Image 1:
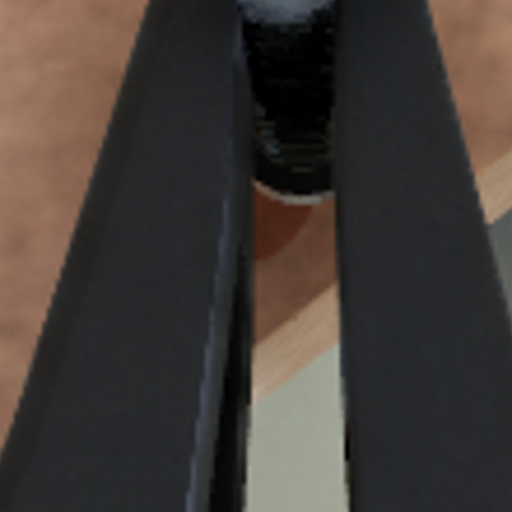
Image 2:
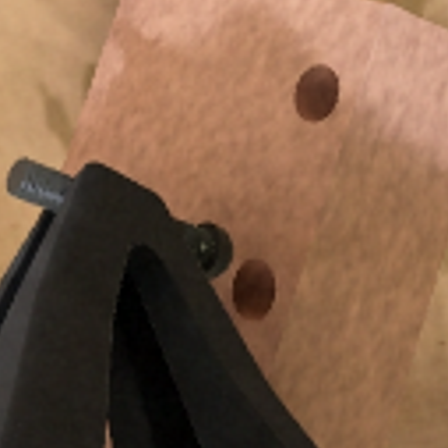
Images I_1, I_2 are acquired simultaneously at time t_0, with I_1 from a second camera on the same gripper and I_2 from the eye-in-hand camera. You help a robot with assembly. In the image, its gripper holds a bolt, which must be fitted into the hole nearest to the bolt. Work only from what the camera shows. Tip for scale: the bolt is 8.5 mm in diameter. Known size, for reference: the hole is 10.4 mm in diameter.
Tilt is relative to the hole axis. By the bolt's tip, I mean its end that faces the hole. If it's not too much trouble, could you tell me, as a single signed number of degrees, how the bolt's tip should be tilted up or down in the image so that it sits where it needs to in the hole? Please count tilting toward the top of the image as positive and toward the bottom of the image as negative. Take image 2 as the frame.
+6°
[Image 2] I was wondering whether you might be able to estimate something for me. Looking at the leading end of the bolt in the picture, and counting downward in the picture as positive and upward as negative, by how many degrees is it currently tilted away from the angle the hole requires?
+6°
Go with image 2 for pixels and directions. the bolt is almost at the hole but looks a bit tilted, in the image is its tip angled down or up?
its tip is angled down.
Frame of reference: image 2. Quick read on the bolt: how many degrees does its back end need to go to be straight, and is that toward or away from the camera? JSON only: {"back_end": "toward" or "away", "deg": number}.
{"back_end": "toward", "deg": 2}
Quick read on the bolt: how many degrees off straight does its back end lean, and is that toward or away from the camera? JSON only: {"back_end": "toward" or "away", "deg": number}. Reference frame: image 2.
{"back_end": "away", "deg": 2}
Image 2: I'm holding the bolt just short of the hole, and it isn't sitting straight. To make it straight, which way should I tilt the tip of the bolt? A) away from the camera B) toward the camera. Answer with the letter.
A
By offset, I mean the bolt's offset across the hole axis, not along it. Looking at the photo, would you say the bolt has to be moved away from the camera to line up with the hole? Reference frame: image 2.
Yes
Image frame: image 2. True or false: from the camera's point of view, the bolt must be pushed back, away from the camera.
True
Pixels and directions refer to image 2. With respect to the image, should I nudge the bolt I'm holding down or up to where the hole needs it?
down
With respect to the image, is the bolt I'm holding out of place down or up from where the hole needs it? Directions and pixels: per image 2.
up
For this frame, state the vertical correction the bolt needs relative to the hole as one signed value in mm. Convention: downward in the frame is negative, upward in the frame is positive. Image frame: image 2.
-4.1 mm
